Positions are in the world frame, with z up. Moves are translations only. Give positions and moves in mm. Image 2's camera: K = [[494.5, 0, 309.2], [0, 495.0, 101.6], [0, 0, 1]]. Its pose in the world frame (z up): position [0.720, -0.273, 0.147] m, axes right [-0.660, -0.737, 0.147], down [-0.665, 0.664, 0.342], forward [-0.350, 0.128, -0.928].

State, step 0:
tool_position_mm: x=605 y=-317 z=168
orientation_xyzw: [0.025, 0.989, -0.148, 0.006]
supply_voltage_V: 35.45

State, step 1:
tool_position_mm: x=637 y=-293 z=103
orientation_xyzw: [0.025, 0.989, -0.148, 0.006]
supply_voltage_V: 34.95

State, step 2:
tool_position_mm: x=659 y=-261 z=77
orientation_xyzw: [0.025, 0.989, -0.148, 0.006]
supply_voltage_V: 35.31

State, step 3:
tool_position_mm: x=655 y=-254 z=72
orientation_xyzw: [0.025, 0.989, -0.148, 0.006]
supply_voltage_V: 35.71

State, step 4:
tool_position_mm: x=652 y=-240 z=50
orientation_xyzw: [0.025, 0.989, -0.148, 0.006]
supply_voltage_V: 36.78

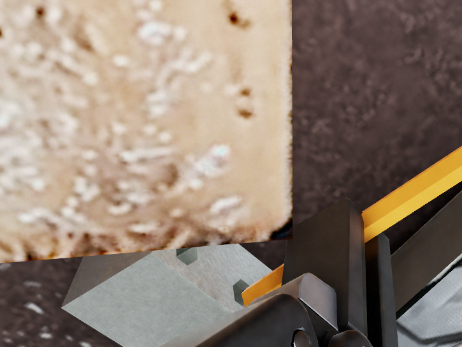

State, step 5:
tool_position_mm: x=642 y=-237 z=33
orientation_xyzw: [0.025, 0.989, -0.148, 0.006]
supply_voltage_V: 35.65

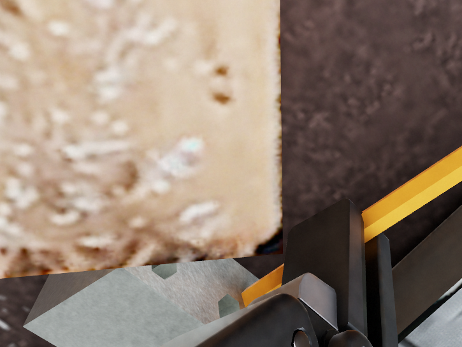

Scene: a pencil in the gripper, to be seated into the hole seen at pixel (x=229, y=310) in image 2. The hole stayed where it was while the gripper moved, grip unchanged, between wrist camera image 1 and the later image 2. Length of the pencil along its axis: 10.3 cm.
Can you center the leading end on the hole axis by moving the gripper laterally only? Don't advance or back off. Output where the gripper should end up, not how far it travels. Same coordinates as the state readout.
x=647 y=-235 z=38
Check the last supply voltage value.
35.65 V
